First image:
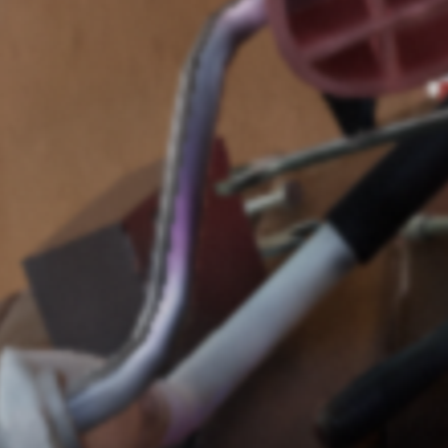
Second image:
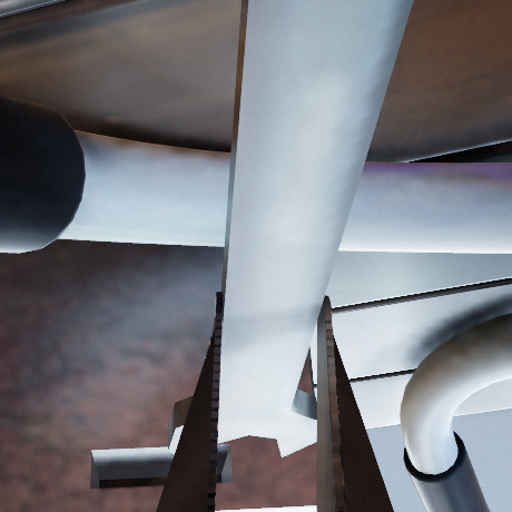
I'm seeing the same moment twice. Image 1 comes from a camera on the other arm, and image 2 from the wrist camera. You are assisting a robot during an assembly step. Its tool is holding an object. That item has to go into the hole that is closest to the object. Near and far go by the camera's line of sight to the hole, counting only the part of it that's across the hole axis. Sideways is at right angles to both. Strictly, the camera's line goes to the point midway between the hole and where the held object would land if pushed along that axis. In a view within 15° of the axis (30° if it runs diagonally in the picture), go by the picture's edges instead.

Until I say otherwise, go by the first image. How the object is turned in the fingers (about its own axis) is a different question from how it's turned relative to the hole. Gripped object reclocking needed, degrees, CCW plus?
-5°

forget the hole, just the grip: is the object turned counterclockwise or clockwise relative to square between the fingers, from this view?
counterclockwise

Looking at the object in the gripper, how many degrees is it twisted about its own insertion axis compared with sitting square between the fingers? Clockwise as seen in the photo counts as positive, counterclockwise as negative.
-5°

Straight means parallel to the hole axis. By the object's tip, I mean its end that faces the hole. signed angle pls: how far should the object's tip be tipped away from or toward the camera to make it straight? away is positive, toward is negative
+2°

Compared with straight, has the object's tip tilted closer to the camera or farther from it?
Closer to the camera.

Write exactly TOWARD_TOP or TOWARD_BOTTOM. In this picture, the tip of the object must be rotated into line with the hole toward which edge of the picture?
TOWARD_BOTTOM

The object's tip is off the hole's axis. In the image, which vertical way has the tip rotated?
Up

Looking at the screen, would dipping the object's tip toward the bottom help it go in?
Yes

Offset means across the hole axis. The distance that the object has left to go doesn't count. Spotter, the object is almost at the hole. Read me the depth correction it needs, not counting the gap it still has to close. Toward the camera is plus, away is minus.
-14 mm

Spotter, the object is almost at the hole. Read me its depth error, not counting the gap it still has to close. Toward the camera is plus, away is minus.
+14 mm
